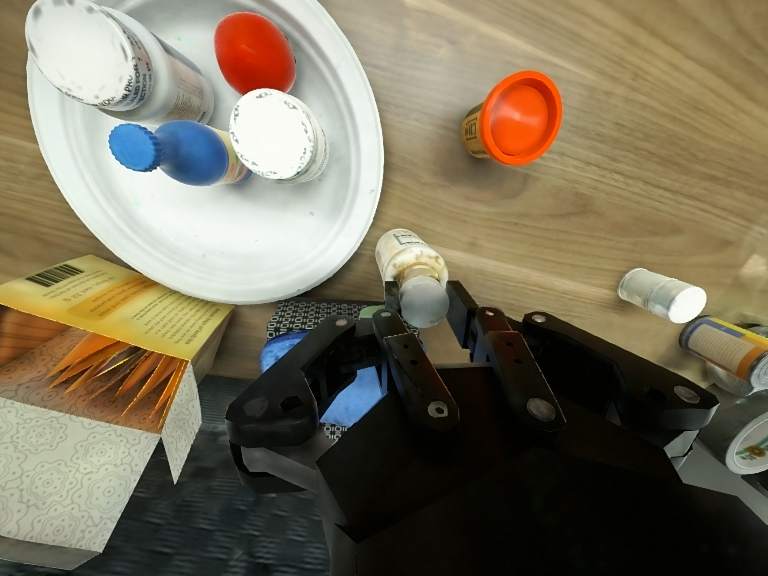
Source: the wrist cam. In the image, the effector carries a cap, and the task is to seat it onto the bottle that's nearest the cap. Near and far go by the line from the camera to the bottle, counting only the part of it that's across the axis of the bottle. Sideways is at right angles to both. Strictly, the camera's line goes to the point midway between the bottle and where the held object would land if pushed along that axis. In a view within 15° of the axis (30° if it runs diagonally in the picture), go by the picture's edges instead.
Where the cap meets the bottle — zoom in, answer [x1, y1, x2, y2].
[370, 250, 470, 350]
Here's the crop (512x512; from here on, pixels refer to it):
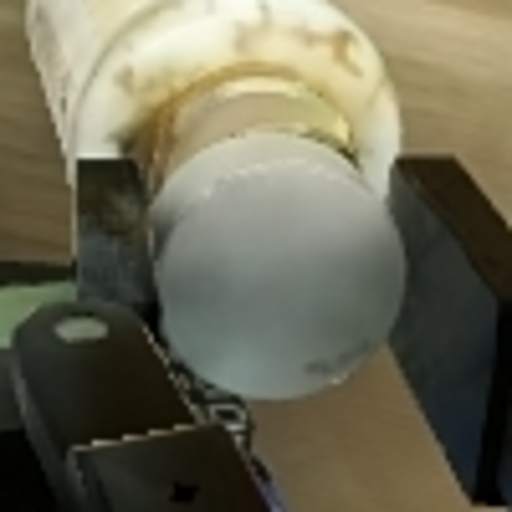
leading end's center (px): (261, 250)
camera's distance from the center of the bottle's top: 17.5 cm
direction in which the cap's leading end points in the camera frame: [-0.06, -0.30, 0.95]
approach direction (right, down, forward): [-0.11, -0.36, 0.93]
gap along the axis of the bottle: 0.0043 m
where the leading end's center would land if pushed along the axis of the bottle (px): (253, 235)
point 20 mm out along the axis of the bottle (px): (323, 286)

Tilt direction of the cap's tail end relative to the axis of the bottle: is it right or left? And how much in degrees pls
0.4 degrees left
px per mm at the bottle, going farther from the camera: 8.0

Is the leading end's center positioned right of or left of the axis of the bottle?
left
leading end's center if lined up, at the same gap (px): (286, 226)

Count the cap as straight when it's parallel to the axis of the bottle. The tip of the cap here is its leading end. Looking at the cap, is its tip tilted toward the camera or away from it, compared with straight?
away
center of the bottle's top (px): (277, 212)
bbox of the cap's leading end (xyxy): [139, 131, 382, 364]

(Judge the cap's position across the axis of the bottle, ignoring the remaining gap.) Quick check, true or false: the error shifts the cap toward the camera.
False
